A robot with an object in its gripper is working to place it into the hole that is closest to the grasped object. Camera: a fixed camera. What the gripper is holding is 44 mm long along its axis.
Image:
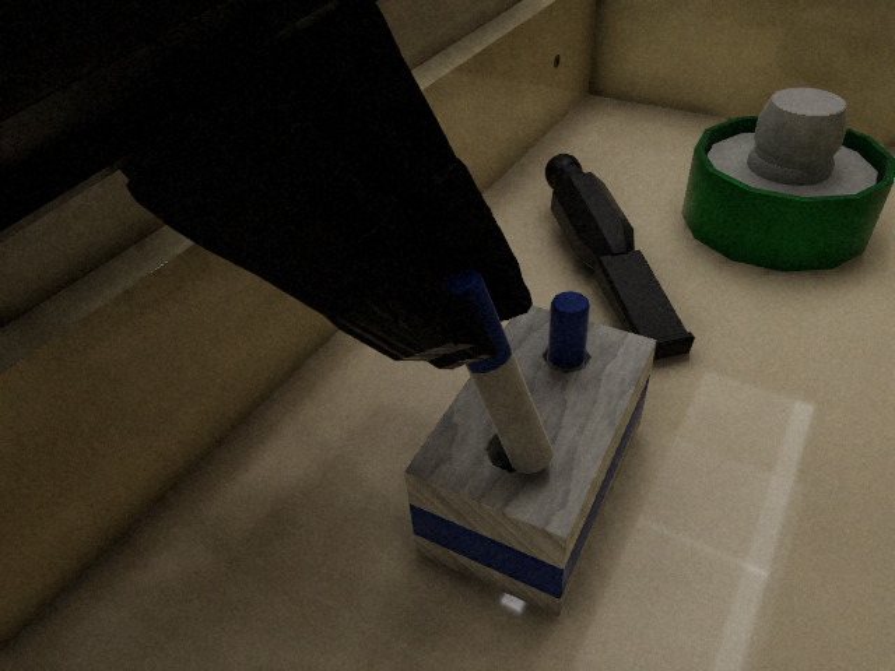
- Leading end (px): x=532, y=458
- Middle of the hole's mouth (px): x=511, y=450
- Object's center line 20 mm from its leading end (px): x=501, y=385
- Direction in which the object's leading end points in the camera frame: [0.36, 0.78, 0.51]
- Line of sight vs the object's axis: 47.1°
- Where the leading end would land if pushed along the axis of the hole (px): x=532, y=467
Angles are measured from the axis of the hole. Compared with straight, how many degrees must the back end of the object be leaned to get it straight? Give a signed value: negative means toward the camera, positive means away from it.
-5.9°
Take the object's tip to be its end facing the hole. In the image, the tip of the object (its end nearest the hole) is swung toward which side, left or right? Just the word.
right
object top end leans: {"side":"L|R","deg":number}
{"side":"L","deg":18.9}
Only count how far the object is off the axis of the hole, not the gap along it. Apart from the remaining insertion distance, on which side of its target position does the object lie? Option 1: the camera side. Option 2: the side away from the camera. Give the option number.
1
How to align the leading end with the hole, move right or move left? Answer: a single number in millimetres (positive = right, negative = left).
-4.3
